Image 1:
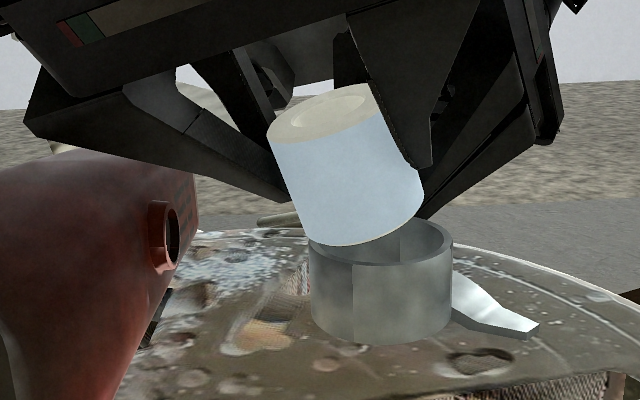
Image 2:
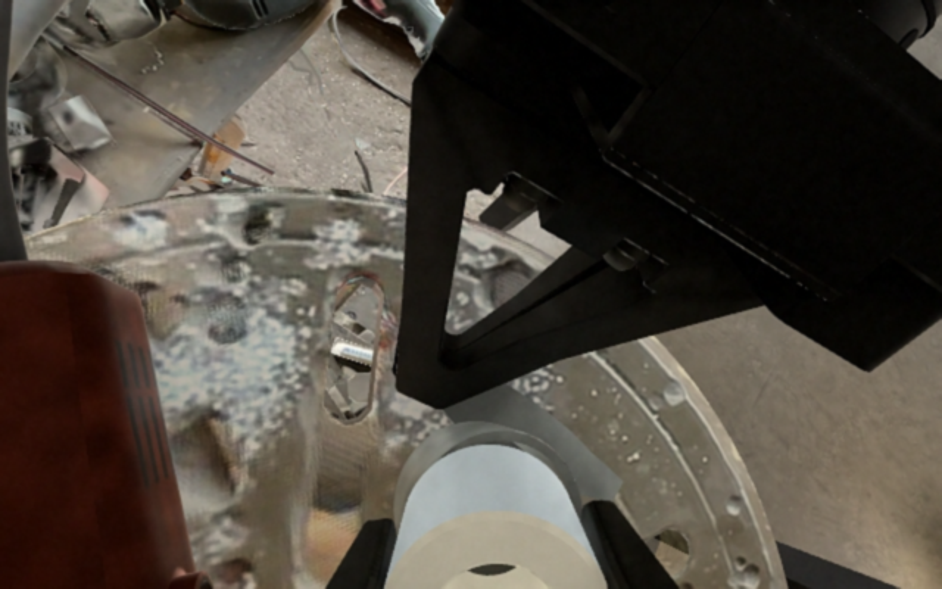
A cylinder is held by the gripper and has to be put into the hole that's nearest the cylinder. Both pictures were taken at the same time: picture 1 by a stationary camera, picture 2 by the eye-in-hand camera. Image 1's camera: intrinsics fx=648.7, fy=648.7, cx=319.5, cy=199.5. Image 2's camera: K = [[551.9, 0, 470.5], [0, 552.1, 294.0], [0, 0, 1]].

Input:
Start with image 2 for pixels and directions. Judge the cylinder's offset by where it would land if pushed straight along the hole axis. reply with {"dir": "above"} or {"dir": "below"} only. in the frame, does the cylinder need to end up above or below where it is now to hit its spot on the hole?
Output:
{"dir": "below"}
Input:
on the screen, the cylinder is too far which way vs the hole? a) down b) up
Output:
b
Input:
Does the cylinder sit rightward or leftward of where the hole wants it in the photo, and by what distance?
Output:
Leftward, 4.4 mm
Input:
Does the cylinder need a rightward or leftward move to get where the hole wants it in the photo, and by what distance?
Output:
Rightward, 4.4 mm
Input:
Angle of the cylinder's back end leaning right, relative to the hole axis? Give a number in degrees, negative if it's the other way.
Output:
-15
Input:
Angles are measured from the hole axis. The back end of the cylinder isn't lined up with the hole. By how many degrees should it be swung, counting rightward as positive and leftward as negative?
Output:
+15°
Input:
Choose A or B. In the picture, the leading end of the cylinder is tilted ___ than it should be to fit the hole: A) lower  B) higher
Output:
B
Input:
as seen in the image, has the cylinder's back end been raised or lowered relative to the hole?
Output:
it's been lowered.
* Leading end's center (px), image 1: [364, 214]
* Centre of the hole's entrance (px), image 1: [379, 237]
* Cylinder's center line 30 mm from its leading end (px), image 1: [330, 116]
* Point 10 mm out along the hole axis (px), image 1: [379, 203]
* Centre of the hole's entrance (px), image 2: [500, 524]
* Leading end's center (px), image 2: [488, 526]
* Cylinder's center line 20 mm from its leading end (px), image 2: [493, 582]
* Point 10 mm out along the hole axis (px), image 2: [516, 538]
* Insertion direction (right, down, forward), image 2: [-0.26, 0.13, 0.96]
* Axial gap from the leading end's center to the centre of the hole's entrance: 6.0 mm
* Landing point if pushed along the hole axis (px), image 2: [480, 518]
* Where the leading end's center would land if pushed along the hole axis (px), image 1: [365, 234]
